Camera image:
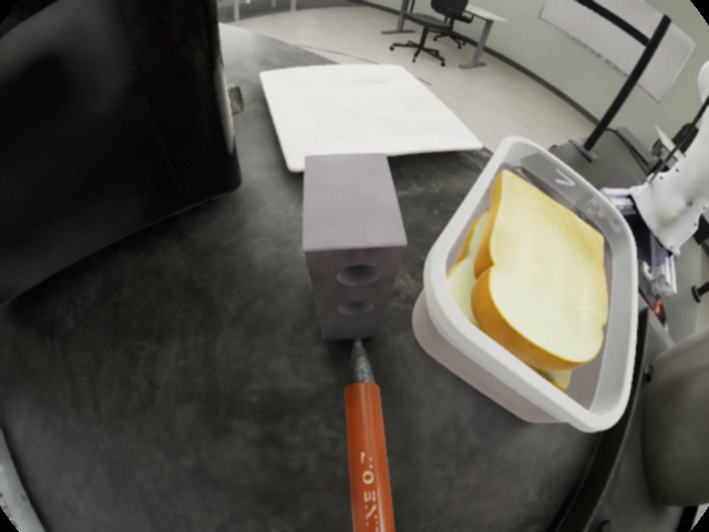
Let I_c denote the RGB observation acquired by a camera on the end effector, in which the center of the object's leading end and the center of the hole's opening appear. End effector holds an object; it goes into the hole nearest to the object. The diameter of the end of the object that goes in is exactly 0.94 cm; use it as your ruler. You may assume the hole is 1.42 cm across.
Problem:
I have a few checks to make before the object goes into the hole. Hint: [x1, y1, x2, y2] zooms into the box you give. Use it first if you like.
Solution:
[280, 270, 430, 420]
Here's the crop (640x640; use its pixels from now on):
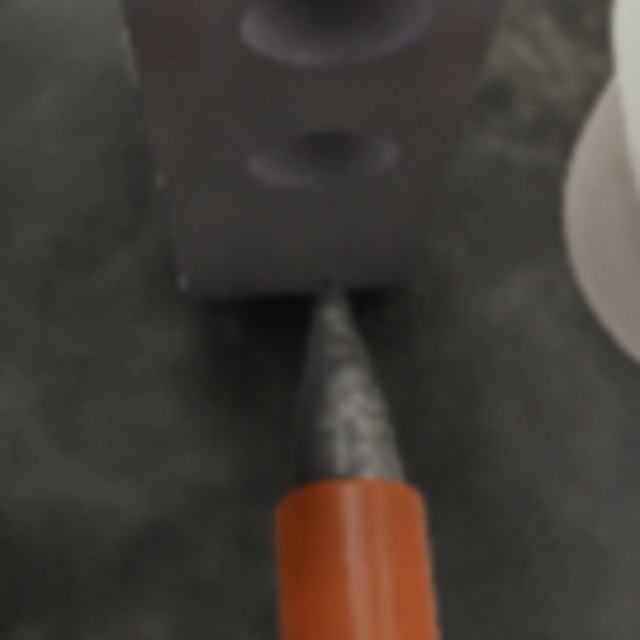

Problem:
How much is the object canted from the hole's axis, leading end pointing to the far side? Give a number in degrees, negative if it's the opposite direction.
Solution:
16

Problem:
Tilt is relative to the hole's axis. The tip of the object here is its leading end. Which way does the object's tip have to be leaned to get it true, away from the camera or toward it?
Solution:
Toward

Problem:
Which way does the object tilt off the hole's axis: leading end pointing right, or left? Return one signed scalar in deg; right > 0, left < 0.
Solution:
1

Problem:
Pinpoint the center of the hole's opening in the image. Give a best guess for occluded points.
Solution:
(323, 160)

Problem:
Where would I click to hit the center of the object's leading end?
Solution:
(329, 278)

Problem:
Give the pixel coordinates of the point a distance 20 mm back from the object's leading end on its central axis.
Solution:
(346, 479)

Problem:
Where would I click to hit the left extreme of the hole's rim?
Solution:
(248, 168)

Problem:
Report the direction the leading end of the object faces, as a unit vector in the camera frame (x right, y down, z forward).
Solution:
[-0.07, -0.70, 0.71]

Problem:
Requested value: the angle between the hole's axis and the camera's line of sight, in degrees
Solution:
69

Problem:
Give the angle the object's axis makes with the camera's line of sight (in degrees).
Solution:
58

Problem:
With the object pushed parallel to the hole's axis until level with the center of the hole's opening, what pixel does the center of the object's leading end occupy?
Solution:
(317, 161)

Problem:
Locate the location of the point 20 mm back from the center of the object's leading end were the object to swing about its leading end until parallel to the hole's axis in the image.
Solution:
(350, 495)
